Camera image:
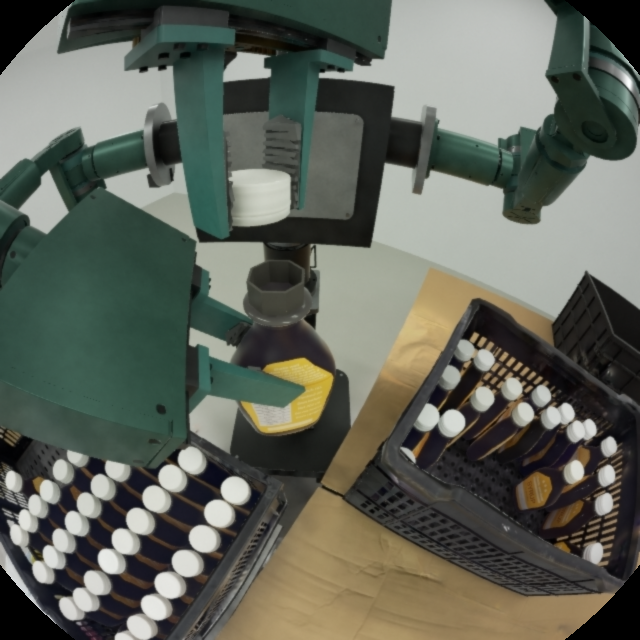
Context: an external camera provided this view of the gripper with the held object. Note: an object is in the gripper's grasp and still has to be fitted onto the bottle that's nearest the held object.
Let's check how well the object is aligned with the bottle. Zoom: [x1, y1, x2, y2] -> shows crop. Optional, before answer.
[160, 130, 370, 340]
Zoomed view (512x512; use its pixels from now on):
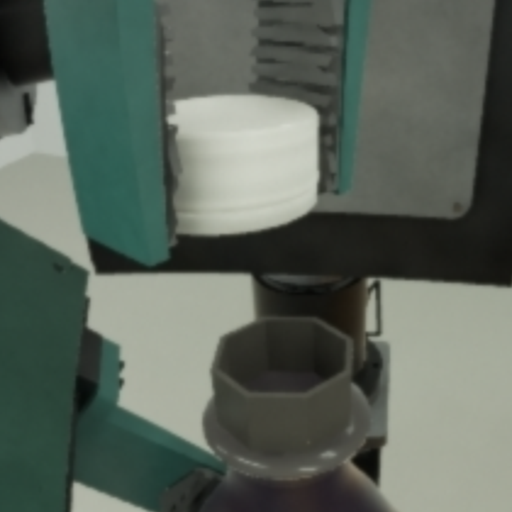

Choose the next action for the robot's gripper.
Tilt the object's top 2 deg to the left and 3 deg toward the viewer, pivoting on its lower end. Shift the object 9.9 mm to the right and 10.9 mm toward the viewer. Then push it straight on.

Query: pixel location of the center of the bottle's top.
(283, 352)

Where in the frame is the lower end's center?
(224, 201)

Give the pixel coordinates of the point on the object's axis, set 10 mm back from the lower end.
(222, 153)

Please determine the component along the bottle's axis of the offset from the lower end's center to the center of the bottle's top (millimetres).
31.1

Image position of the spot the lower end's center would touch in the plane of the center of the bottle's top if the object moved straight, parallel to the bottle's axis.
(235, 329)

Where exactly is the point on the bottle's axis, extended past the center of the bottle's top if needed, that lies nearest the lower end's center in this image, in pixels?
(276, 218)
